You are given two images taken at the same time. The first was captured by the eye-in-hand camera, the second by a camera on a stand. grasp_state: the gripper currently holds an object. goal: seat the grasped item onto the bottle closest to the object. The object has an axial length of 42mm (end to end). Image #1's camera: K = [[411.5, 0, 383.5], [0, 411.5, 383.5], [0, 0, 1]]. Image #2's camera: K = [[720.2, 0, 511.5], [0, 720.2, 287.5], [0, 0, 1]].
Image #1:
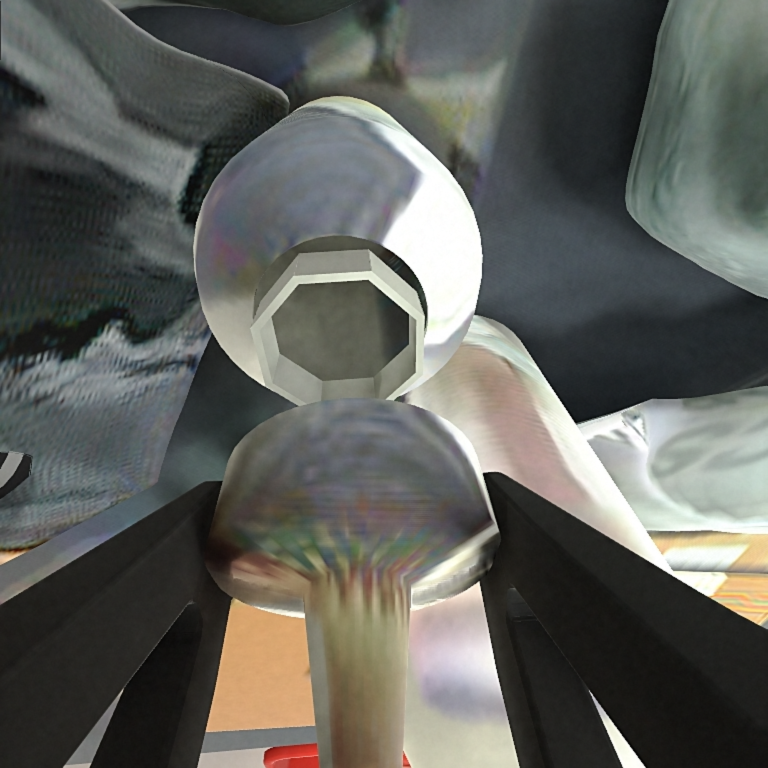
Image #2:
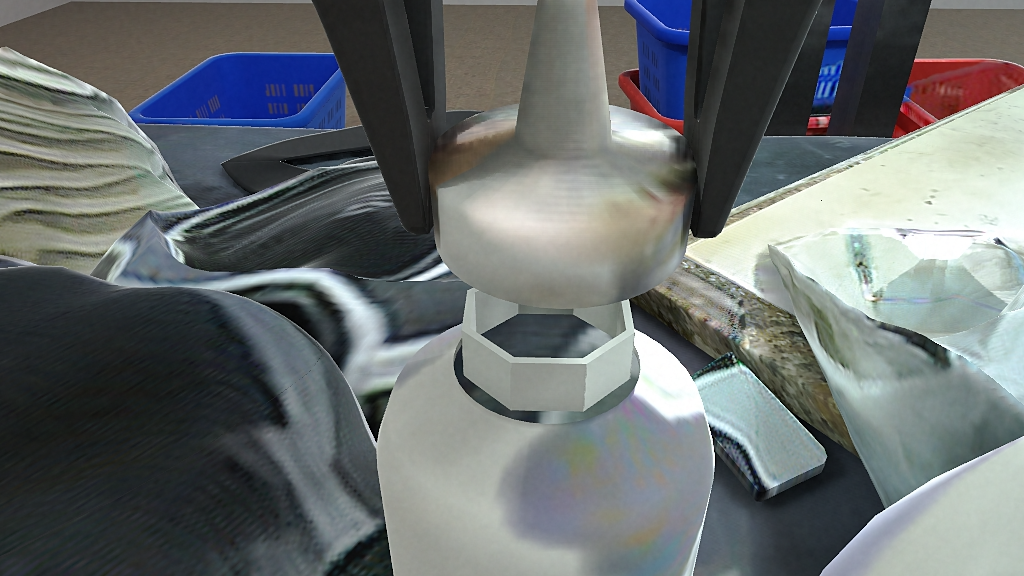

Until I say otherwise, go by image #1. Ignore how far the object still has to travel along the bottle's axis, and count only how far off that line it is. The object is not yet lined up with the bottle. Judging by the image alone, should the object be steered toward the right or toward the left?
Toward the left
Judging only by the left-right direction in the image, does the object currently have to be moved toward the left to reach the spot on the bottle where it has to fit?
Yes
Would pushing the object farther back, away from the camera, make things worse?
Yes
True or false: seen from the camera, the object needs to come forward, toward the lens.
True
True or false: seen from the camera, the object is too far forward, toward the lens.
False
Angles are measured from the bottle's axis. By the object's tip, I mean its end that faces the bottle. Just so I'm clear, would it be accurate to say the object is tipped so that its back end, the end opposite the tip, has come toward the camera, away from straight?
No
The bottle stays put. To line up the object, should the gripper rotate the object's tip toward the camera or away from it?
Rotate the tip 5° away from the camera.
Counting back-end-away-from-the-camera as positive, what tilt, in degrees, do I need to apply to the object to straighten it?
-5 degrees
